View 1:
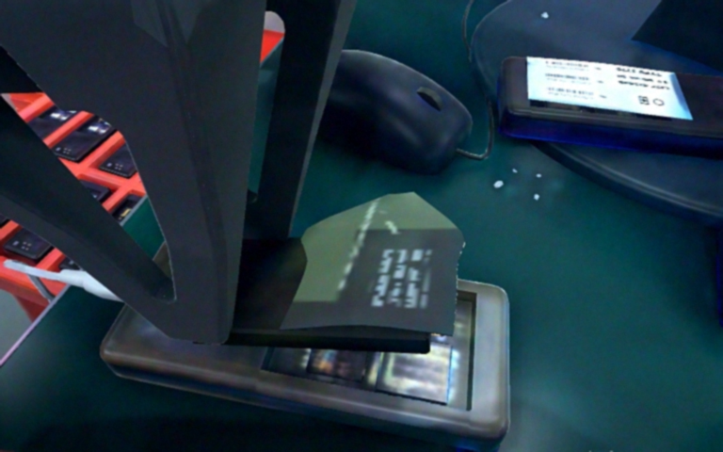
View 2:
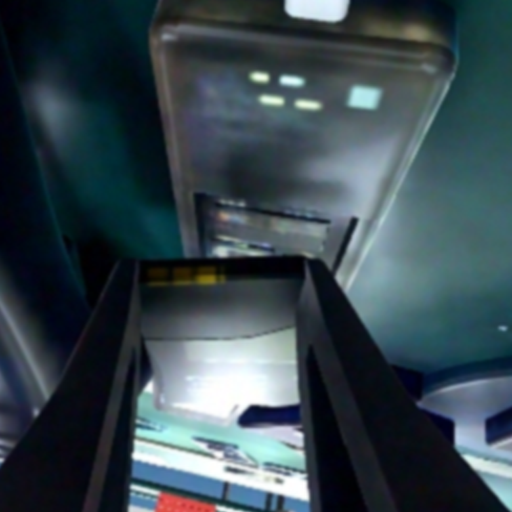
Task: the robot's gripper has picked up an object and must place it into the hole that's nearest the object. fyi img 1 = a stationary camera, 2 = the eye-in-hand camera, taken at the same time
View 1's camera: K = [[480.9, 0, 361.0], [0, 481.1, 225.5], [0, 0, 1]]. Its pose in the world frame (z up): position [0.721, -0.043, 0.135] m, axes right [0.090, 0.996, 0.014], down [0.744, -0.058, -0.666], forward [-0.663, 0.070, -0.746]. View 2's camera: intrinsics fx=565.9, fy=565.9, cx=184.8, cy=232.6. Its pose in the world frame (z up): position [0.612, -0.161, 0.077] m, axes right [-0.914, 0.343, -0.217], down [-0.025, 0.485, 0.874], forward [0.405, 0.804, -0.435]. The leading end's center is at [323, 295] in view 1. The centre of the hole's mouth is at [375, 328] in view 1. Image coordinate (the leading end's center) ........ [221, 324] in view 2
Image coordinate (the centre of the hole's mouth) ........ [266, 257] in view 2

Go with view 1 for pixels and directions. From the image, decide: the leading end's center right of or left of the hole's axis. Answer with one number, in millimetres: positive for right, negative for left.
-13.5

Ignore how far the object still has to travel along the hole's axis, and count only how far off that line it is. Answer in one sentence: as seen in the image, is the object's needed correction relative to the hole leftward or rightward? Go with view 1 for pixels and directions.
Its needed correction is rightward.

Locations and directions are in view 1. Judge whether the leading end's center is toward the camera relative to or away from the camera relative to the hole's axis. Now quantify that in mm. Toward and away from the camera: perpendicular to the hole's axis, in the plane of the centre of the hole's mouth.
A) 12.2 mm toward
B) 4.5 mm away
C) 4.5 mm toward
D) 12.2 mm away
C

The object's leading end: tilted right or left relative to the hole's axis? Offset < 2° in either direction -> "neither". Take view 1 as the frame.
right

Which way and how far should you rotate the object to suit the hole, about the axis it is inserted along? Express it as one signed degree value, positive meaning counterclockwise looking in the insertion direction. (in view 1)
-2°

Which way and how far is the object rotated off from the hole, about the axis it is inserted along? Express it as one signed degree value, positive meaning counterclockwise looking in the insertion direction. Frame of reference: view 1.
+2°

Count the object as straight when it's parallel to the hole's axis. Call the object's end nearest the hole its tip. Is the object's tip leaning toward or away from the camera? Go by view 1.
It's leaning toward the camera.

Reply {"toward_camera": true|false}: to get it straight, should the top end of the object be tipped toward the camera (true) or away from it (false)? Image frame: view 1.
{"toward_camera": true}
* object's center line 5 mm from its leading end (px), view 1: [319, 279]
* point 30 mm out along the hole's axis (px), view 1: [379, 264]
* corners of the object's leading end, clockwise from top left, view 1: [247, 251], [438, 251], [430, 356], [191, 345]
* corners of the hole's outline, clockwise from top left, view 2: [191, 191], [361, 217], [322, 307], [202, 285]
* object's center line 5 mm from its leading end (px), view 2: [221, 344]
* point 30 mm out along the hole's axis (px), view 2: [247, 370]
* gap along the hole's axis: 24.0 mm
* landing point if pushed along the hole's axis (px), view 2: [240, 231]
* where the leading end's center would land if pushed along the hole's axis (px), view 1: [327, 343]

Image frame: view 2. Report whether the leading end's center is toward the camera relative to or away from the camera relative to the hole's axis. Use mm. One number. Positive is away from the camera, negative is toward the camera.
-11.9

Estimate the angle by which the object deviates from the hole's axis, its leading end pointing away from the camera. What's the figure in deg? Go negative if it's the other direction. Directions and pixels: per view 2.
12
